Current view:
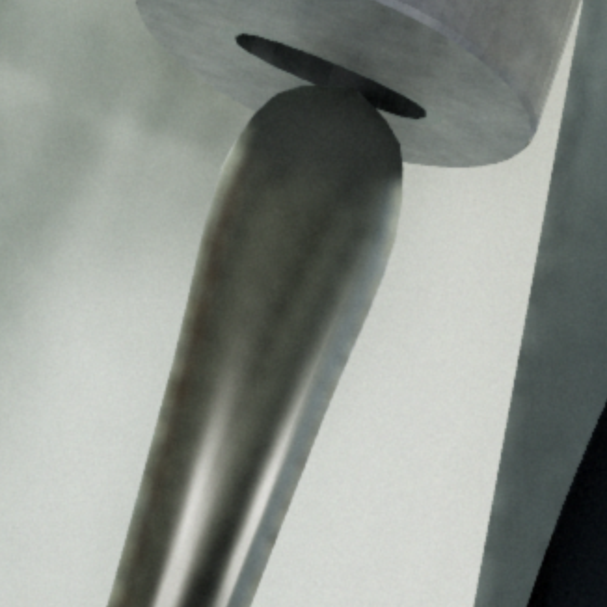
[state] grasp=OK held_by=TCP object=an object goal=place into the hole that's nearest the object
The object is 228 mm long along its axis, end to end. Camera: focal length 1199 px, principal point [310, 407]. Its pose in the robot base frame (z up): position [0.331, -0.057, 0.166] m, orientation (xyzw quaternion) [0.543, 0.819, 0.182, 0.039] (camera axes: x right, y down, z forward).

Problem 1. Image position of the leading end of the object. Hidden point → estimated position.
[344, 97]
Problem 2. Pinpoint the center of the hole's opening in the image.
[331, 77]
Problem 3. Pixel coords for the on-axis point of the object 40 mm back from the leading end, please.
[219, 497]
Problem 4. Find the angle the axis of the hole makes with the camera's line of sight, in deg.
70°
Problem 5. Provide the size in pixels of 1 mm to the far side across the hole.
3.8
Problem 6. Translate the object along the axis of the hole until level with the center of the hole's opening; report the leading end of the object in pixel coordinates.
[348, 84]
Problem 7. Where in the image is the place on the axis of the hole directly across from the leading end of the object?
[327, 90]
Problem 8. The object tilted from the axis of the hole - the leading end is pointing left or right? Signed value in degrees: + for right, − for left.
-2
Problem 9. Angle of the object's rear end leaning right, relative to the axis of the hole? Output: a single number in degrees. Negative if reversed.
2
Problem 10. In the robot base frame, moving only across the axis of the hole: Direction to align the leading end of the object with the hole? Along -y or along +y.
-y
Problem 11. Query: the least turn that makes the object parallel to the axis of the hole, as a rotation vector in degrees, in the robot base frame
[0, 13, 0]
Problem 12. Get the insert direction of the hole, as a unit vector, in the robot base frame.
[-0.93, 0.00, -0.36]
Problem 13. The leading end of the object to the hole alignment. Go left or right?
left
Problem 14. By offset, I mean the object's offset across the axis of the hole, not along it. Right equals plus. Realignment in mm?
-2 mm
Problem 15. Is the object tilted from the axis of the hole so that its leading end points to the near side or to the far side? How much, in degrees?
far side, 13°
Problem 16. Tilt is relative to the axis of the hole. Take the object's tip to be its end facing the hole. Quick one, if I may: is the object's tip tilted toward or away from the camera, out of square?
Away
